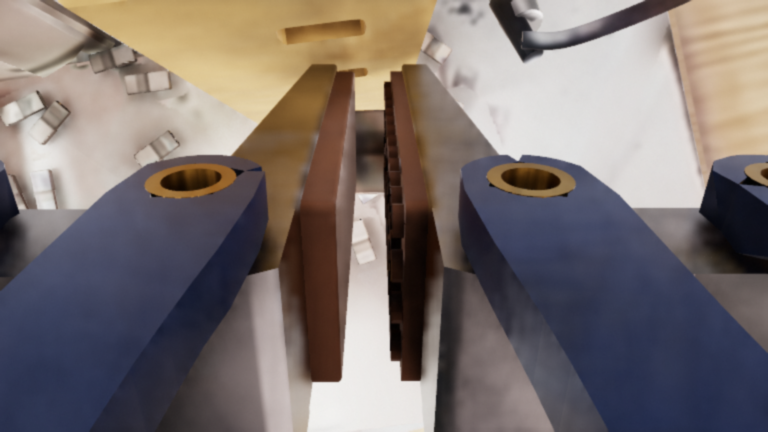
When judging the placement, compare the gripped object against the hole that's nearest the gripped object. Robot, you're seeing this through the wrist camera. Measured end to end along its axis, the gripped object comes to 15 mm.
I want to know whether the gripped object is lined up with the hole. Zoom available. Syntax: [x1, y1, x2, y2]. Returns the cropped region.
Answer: [270, 10, 470, 210]
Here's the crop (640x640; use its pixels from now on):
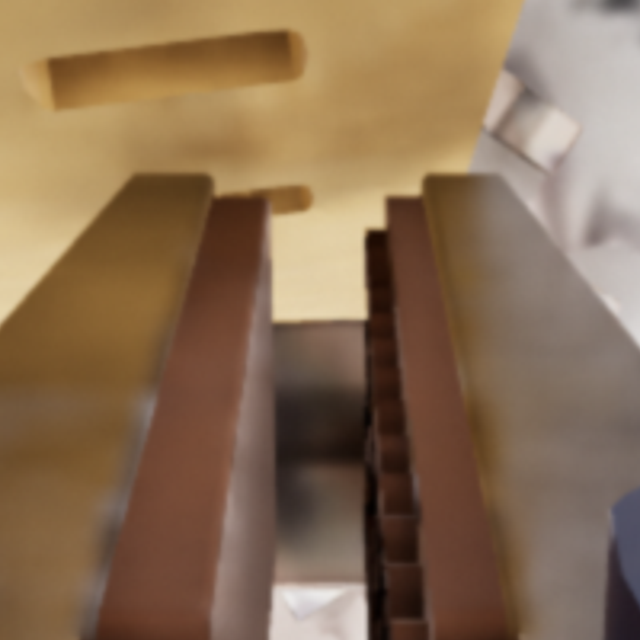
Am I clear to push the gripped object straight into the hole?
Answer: No. Swing the gripped object's back end 6 degrees to the right and 4 degrees further from the camera, pivoting on its leading end. Move the gripped object 5.1 mm to the left and 3.6 mm further from the camera. Then push it straight in.
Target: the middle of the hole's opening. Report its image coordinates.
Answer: (210, 210)
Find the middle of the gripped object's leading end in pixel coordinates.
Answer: (314, 323)
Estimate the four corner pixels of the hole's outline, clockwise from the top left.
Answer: (99, 209), (313, 182), (314, 210), (115, 236)
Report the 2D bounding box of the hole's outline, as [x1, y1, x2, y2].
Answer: [99, 182, 314, 236]
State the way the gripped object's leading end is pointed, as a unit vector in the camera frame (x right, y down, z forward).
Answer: [-0.03, -1.00, 0.03]
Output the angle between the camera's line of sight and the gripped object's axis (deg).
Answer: 78 degrees
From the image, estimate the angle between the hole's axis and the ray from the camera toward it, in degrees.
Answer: 78 degrees
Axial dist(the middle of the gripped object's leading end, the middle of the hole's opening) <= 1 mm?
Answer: No
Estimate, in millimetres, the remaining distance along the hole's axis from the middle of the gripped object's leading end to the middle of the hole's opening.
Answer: 7.9 mm
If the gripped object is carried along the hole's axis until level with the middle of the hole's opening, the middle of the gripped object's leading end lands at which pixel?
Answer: (296, 186)
